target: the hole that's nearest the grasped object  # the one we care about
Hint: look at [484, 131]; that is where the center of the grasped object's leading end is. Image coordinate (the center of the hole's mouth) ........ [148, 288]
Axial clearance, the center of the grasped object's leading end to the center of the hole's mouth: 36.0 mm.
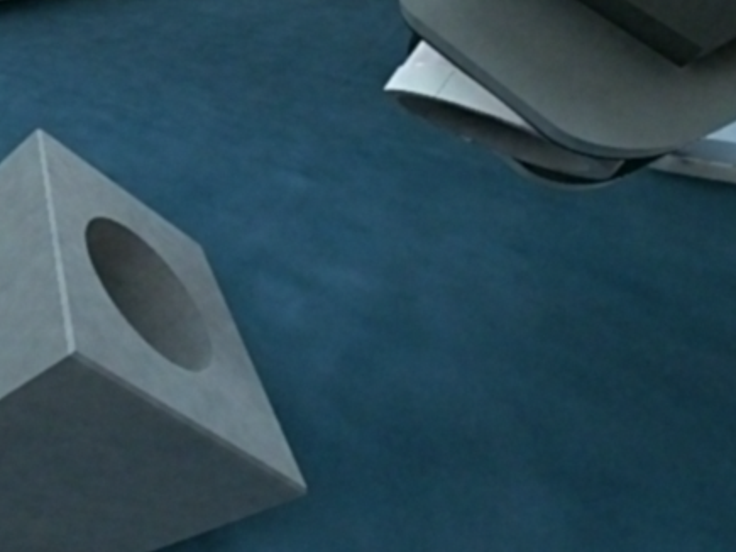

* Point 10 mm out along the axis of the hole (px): [215, 244]
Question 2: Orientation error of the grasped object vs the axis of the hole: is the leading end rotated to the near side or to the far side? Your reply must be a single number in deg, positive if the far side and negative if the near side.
-7
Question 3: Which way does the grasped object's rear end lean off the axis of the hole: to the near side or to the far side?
Far side
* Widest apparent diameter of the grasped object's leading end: 244 px
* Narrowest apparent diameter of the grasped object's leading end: 33 px
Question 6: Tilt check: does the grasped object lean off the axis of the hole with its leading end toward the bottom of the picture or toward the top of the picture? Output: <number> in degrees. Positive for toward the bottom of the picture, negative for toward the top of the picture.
22
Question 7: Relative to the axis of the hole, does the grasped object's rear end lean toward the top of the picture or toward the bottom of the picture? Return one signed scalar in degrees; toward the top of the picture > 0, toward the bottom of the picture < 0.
22
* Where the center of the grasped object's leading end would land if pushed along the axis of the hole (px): [169, 321]
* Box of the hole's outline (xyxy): [85, 217, 211, 372]
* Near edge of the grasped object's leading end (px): [503, 118]
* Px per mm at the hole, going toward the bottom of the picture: 8.5
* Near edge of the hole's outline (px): [115, 306]
